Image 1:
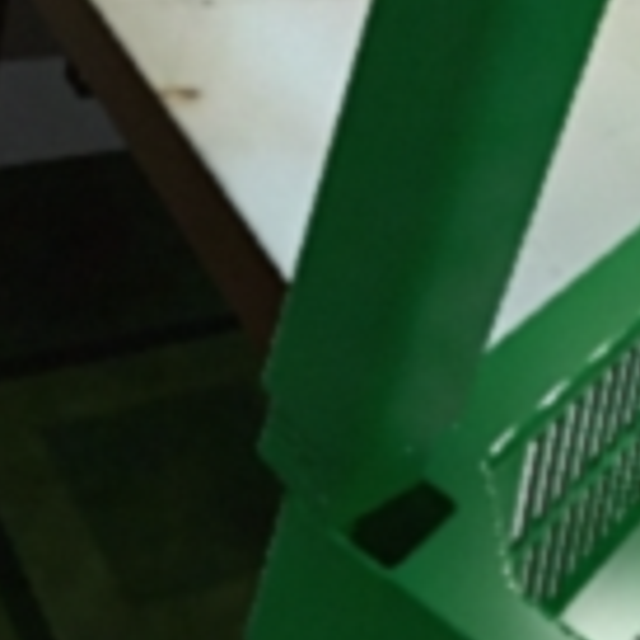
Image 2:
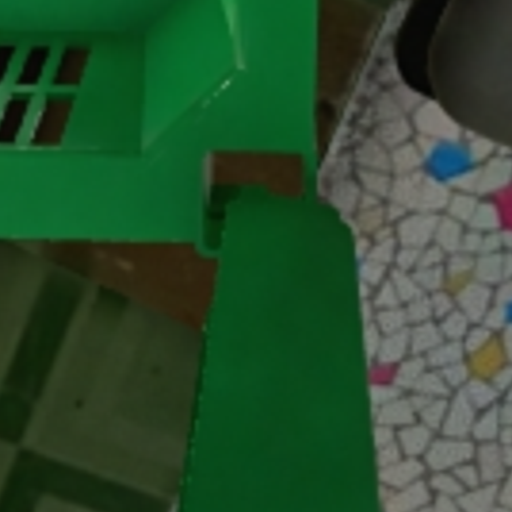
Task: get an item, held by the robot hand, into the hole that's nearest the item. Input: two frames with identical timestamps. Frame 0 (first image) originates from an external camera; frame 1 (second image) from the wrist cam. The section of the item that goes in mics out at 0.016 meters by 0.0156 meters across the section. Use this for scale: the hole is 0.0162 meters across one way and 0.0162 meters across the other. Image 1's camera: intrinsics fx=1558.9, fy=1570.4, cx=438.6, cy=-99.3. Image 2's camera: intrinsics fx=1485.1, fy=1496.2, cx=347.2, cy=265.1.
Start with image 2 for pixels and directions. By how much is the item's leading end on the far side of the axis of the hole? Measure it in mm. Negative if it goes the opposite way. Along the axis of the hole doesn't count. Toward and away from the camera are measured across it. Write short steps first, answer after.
Image 2: leading end at (281, 244), hole at (255, 201)
Image 1: leading end at (336, 467), hole at (377, 502)
Let g be the gap along the axis, d the offset away from image 2's camera, and s the offset to the right in image 2
s ≈ 4.4 mm
In image 2 it looks 6.2 mm out along the axis: 0.33 g + 0.95 d - 0.03 s = 6.2
In image 1 it looks 2.2 mm out along the axis: 0.73 g + 0.29 d - 0.62 s = 2.2
Solving: g = 4.8 mm, d = 5.0 mm
Answer: 5.0
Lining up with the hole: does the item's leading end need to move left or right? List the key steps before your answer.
Leading end at (281, 244), hole at (255, 201)
Gap along the axis ≈ 4.8 mm
Pushed straight in, it lands at (281, 234)
Its miss has a component of 28.2 px right
Scale that way ≈ 6.42 px/mm
Offset = 28.2 / 6.42 = 4.4 mm
Answer: Left
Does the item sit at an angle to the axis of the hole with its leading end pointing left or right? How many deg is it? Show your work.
Leading end at (281, 244)
50 mm back along its center line: (277, 387)
If it were straight, that would be at (278, 389)
The difference has a component of 1.5 px left
At about 8.19 px/mm, that's 1.5 / 8.19 = 0.2 mm
Its back end leans asin(0.2 / 50) = 0° that way
Answer: 0 degrees
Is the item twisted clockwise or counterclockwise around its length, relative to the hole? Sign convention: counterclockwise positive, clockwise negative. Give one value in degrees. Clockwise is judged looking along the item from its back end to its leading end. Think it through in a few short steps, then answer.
Across its leading end, its midline runs from (231, 235) to (331, 254)
Matched to the hole, that would run from (230, 243) to (332, 246)
So it's rolled about 10° clockwise
Answer: -10
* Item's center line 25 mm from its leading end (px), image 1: (384, 313)
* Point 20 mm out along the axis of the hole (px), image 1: (416, 383)
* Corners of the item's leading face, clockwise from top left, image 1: (252, 449), (340, 407), (418, 484), (331, 533)
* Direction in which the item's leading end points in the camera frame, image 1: [-0.26, 0.88, 0.38]
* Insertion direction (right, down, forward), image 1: [-0.26, 0.89, 0.38]
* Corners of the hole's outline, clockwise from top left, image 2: (203, 150), (308, 153), (305, 252), (202, 249)
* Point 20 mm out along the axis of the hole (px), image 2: (251, 247)
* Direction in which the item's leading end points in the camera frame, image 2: [-0.03, -0.36, 0.93]
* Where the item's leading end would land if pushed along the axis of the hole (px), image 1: (327, 494)
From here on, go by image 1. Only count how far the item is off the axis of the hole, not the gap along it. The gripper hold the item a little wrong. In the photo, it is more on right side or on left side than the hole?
Left side
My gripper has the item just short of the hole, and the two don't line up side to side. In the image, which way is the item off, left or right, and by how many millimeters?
Left, 6.5 mm
